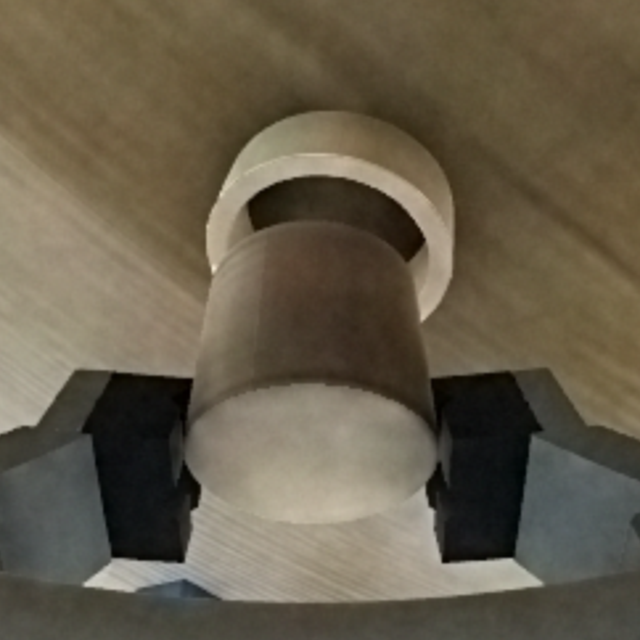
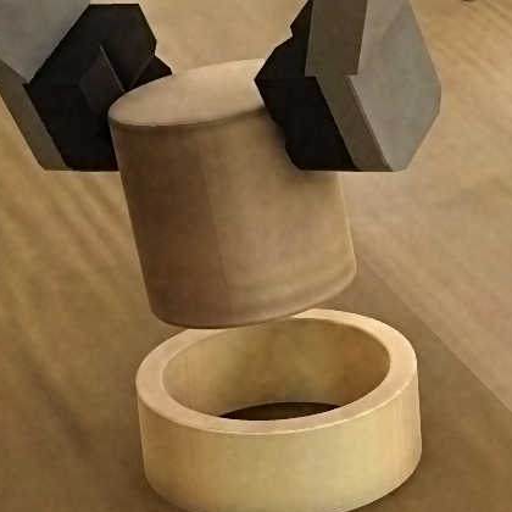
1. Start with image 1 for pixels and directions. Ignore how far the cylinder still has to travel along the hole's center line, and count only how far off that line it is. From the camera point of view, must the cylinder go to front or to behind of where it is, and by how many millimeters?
To behind, 4.1 mm
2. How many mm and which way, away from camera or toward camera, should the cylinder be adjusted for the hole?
4.1 mm away from the camera.
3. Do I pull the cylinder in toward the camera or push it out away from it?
Push it out away from the camera, 4.1 mm.
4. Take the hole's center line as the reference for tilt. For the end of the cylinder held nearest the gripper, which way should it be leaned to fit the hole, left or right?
left
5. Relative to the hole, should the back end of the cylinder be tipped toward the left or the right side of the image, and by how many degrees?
Toward the left side, 8.1 degrees
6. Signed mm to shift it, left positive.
-0.9 mm
